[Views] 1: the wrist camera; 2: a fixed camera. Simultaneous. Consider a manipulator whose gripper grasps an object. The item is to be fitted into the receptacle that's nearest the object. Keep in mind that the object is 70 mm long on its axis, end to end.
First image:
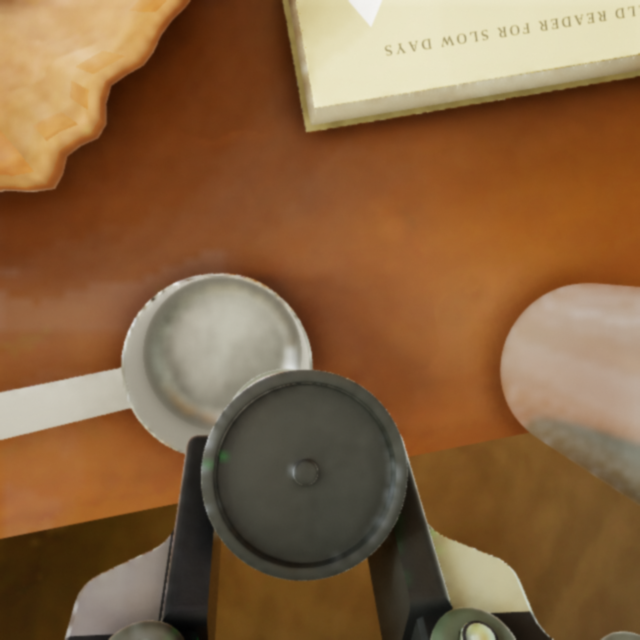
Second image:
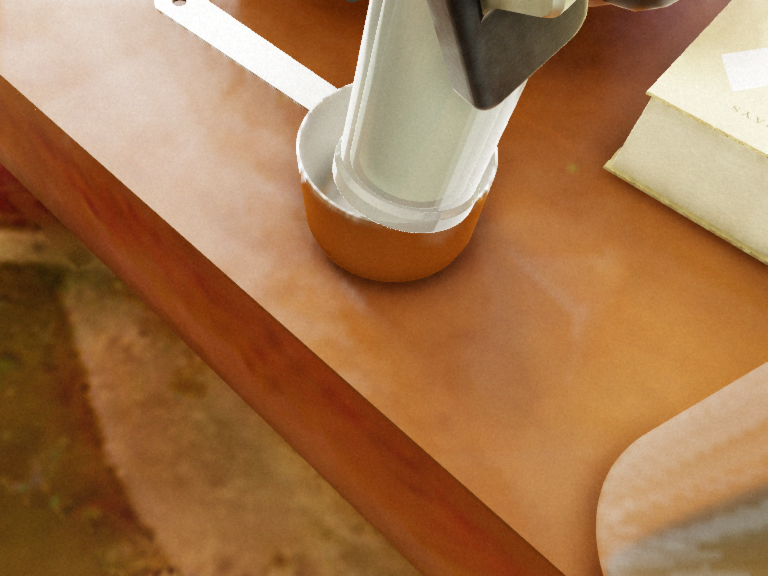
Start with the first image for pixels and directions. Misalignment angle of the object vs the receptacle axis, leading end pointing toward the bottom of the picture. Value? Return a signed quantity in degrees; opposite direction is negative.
12

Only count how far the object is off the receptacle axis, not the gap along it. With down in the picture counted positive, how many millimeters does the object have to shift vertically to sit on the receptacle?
-14.9 mm
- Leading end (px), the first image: (285, 430)
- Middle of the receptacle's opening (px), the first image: (218, 368)
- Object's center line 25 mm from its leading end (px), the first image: (290, 440)
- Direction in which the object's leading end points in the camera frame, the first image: [-0.10, 0.09, 0.99]
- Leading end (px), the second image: (404, 179)
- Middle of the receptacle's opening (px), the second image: (398, 144)
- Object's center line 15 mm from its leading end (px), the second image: (422, 125)
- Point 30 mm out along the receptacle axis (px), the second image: (408, 44)
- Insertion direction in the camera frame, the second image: [-0.06, 0.51, 0.86]
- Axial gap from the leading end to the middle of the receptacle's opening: 12.6 mm
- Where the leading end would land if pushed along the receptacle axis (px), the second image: (399, 214)
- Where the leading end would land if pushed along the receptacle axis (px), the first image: (283, 417)
